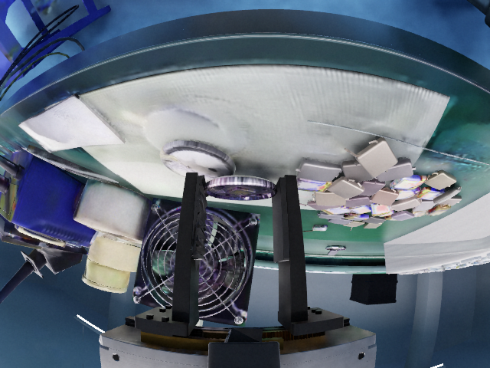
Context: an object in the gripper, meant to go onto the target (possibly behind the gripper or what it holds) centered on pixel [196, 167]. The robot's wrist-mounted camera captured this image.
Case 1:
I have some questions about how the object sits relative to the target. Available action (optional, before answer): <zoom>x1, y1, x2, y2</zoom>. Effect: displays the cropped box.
<zoom>110, 30, 400, 320</zoom>
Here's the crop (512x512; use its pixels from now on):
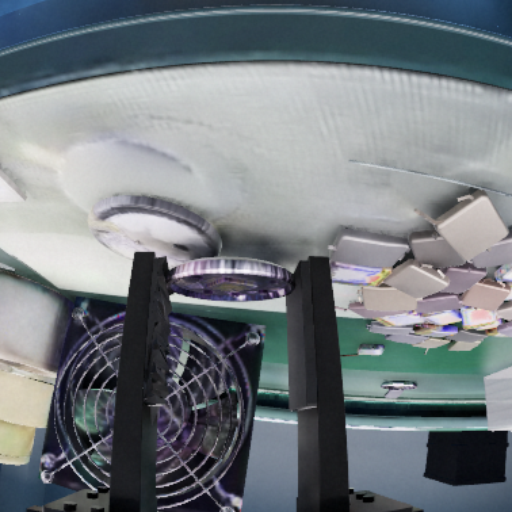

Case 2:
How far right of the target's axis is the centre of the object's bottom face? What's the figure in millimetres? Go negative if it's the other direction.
29.3

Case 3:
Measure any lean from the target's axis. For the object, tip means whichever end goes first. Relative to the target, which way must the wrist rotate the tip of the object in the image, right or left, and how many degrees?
Right, 8.1 degrees

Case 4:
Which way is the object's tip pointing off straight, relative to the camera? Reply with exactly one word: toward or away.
toward

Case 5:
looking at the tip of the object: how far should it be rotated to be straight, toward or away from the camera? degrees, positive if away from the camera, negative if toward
+6.0°

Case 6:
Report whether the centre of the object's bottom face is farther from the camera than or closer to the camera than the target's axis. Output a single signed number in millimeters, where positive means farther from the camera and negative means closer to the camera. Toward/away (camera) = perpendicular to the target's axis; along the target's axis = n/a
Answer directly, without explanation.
-7.4

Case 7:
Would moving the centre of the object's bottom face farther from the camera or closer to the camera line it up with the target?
Farther
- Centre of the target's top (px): (151, 242)
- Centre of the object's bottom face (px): (230, 271)
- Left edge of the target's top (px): (87, 229)
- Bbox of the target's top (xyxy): [86, 205, 219, 270]
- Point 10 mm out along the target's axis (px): (145, 267)
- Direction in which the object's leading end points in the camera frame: [0.02, -0.96, 0.26]
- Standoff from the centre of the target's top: 7.6 mm
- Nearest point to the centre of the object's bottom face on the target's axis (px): (146, 261)
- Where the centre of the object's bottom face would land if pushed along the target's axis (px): (234, 251)
